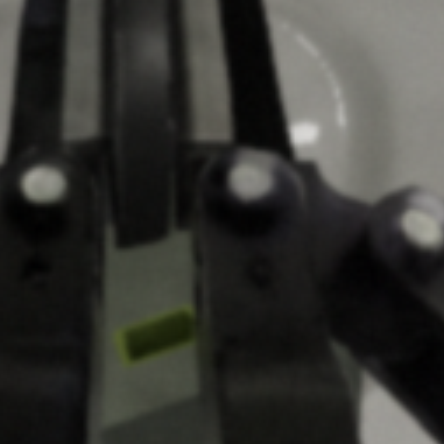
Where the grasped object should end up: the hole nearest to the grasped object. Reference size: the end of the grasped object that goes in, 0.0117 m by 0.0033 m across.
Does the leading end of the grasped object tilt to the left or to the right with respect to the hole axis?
left
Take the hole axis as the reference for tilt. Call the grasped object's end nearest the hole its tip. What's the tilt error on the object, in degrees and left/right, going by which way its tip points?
7° left
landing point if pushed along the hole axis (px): (159, 334)
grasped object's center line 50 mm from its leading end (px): (140, 57)
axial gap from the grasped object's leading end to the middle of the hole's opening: 34.4 mm
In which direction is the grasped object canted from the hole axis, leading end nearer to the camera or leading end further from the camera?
further
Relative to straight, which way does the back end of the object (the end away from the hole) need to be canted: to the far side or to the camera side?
Far side
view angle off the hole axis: 31°
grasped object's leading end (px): (140, 238)
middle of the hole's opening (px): (159, 334)
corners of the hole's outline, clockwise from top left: (120, 332), (187, 308), (199, 337), (130, 362)
